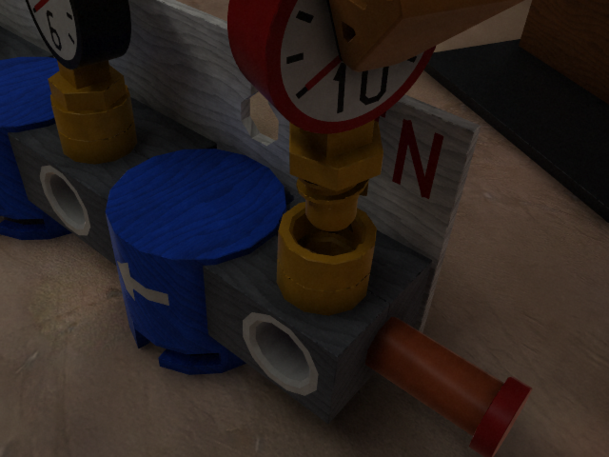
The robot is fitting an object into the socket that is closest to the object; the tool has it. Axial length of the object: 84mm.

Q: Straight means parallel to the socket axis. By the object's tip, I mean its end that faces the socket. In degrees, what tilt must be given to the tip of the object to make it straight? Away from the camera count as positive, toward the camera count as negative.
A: -4°
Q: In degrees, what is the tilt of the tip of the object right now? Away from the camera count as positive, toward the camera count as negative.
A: +4°
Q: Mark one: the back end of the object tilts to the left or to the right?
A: left
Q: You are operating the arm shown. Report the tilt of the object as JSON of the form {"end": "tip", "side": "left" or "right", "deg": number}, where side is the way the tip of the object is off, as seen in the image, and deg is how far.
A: {"end": "tip", "side": "right", "deg": 2}
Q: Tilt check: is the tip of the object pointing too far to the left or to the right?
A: right
